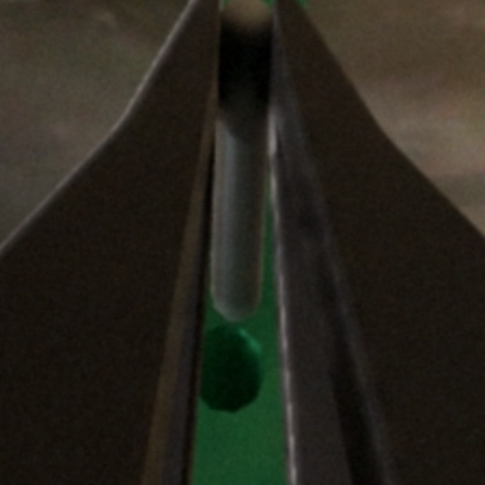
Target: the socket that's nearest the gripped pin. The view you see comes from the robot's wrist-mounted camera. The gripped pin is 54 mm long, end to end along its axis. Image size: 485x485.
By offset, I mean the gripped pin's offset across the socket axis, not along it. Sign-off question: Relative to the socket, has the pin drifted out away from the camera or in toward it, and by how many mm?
Out away from the camera, 3.1 mm
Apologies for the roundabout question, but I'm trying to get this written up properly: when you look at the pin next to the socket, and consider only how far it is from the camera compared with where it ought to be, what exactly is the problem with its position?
It's too far from the camera
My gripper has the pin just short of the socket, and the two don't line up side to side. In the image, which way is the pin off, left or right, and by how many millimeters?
Right, 0.9 mm
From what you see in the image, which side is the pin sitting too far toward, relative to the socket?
The right
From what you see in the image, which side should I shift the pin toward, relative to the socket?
The left
